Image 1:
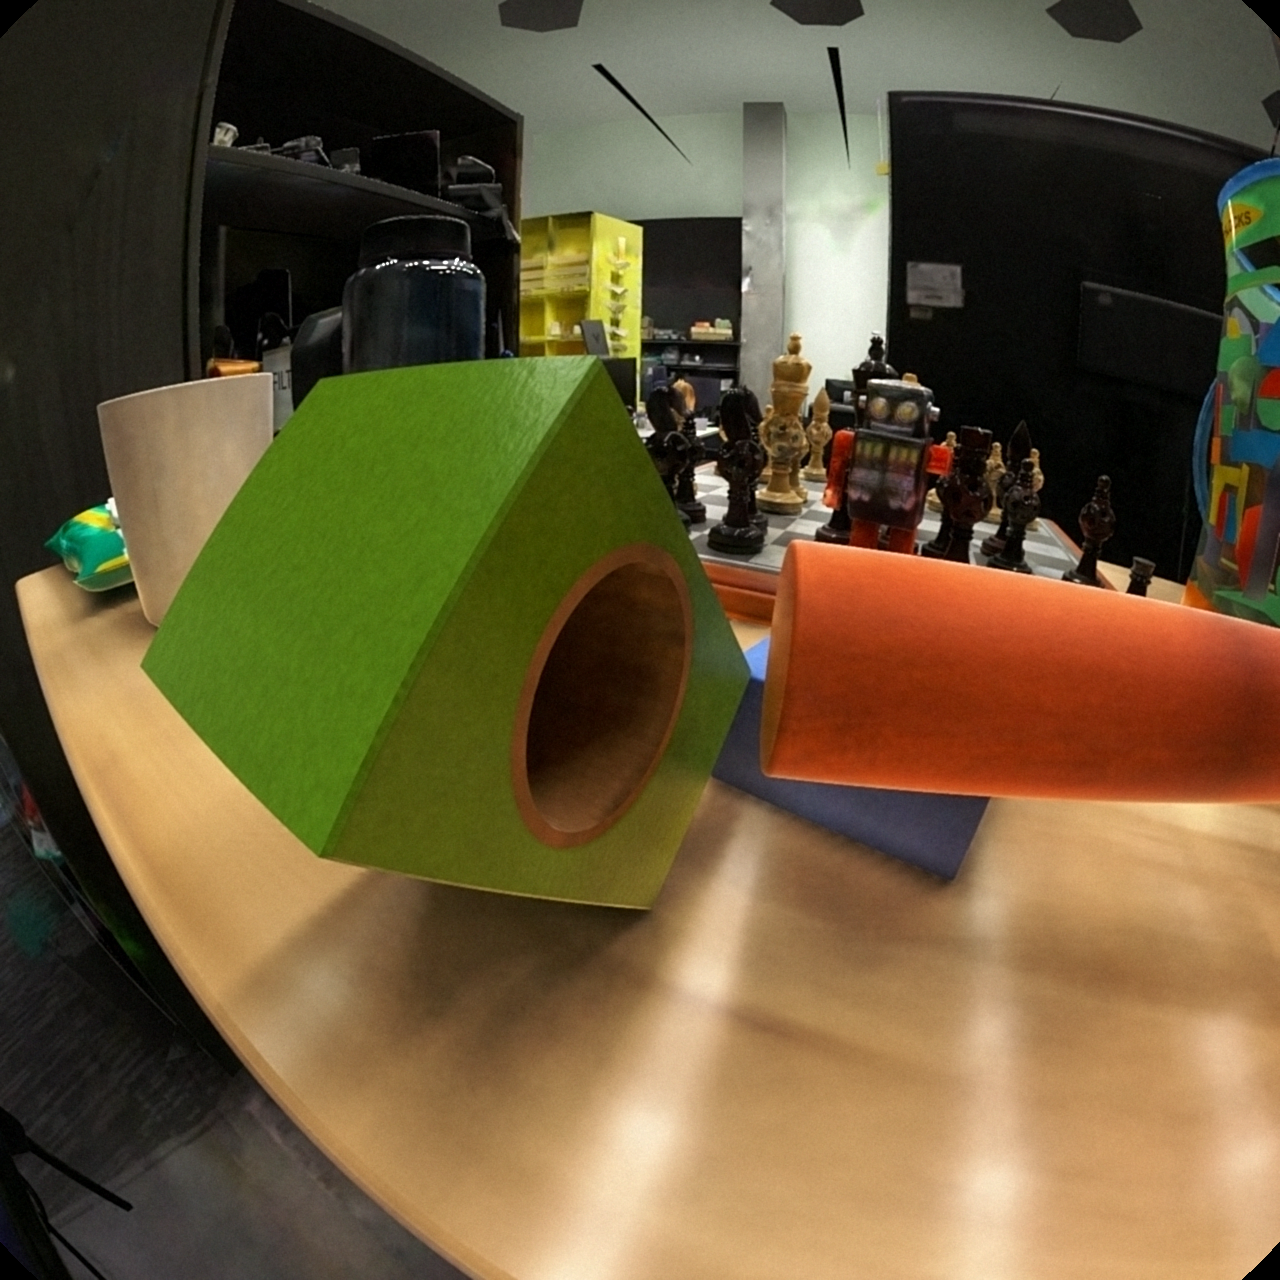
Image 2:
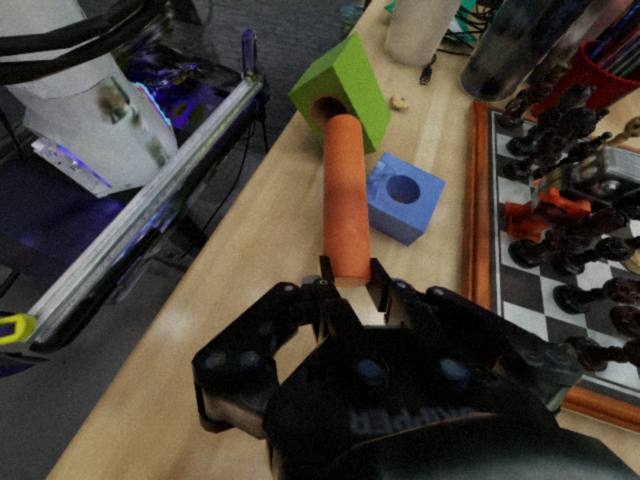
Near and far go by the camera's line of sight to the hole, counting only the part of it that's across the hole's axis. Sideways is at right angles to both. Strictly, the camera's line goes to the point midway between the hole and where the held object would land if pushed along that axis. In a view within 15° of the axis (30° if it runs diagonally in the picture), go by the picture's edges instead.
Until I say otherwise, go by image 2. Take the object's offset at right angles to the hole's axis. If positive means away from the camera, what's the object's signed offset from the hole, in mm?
-9.3 mm
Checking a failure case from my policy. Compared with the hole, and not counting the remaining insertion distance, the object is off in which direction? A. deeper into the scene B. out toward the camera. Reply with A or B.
B
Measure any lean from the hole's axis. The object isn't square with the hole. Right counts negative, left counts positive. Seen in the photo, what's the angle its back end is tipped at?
-21°
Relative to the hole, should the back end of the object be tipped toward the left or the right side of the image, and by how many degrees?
Toward the left side, 21 degrees
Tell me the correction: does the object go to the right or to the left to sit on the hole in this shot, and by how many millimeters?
To the left, 17.2 millimeters
